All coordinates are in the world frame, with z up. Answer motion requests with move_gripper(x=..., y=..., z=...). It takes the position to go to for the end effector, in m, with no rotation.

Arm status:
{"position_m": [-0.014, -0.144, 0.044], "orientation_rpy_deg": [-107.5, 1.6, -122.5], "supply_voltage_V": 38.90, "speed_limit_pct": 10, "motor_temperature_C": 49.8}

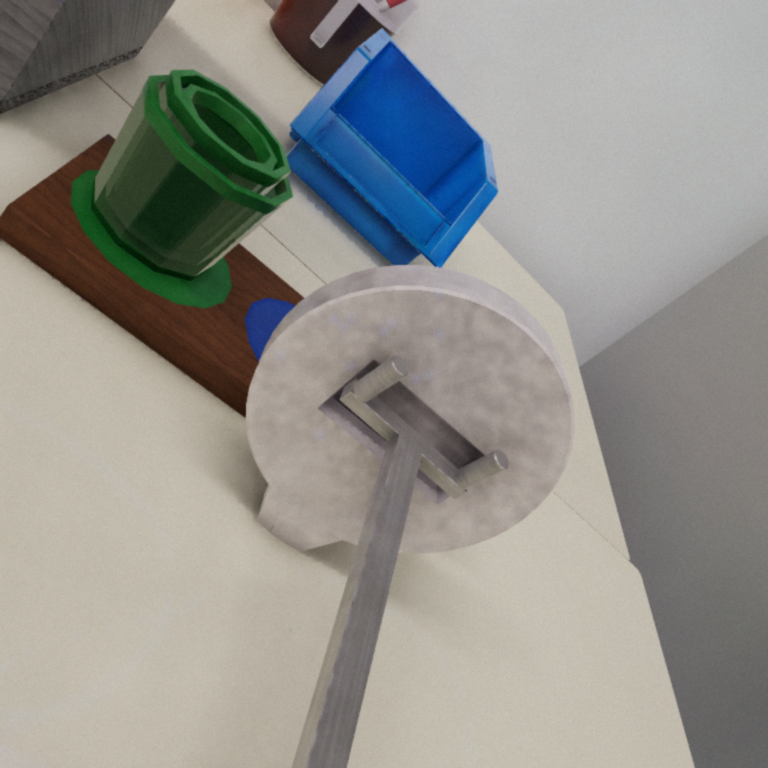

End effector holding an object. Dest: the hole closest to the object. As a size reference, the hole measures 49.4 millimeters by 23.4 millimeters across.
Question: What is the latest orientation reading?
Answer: [-107.5, 1.6, -122.5]
